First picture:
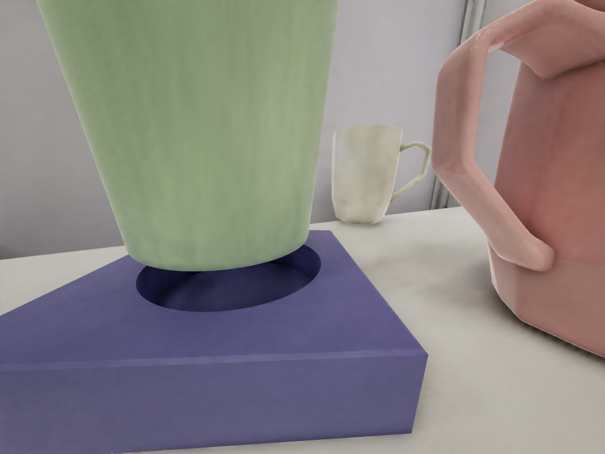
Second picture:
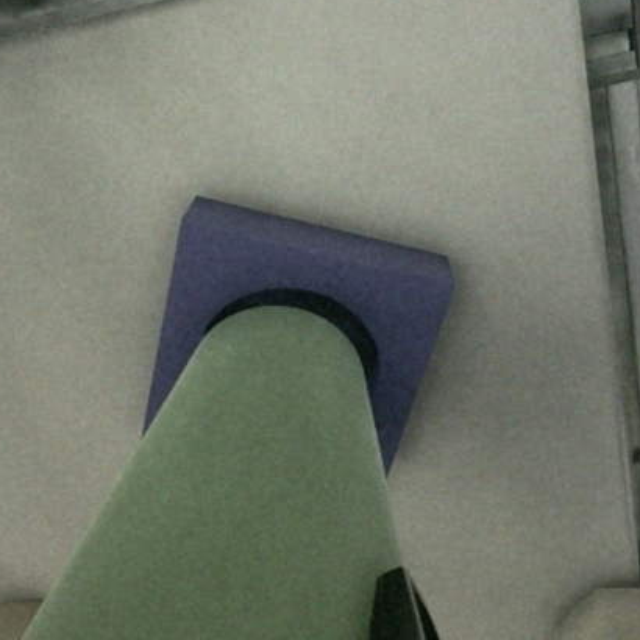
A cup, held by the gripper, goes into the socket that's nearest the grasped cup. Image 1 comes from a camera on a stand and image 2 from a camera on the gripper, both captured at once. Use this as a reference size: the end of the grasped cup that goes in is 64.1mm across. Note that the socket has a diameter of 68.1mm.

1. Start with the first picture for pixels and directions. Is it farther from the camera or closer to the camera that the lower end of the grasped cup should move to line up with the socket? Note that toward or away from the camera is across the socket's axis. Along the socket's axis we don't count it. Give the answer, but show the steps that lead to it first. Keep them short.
The first picture: leading end at x=230, y=238, socket at x=240, y=258
The second picture: leading end at x=278, y=378, socket at x=288, y=369
Let g be the gap along the axis, d the offset away from the first picture's camera, and s the offset to the right in the first picture
s ≈ -3.4 mm
In the first picture it looks 8.2 mm out along the axis: 0.92 g + 0.38 d + 0.01 s = 8.2
In the second picture it looks -2.9 mm across the axis (right is positive): 0.98 d + 0.18 s = -2.9
Solving: g = 9.9 mm, d = -2.3 mm
Answer: farther
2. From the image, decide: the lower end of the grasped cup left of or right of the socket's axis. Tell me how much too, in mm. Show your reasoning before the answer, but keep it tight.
Leading end at x=230, y=238, socket at x=240, y=258
Gap along the axis ≈ 9.9 mm
Pushed straight in, it lands at x=231, y=262
Its miss has a component of 8.6 px left
Scale that way ≈ 2.56 px/mm
Offset = 8.6 / 2.56 = 3.4 mm
Answer: left, 3.4 mm
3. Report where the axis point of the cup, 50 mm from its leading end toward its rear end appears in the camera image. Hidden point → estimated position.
x=220, y=95
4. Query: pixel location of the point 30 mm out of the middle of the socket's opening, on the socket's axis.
x=236, y=186
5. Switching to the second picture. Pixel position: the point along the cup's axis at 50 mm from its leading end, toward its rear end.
x=259, y=485
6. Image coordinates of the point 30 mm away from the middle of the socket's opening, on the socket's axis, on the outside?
x=279, y=424
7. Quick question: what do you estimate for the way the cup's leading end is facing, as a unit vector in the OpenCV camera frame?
[0.01, -0.35, 0.94]
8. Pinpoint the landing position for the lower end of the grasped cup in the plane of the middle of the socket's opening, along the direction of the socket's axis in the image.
x=281, y=361
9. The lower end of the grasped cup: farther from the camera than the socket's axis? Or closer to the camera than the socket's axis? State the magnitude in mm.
closer, 2.8 mm
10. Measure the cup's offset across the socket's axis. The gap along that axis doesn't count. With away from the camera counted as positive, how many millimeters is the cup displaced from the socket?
-2.8 mm
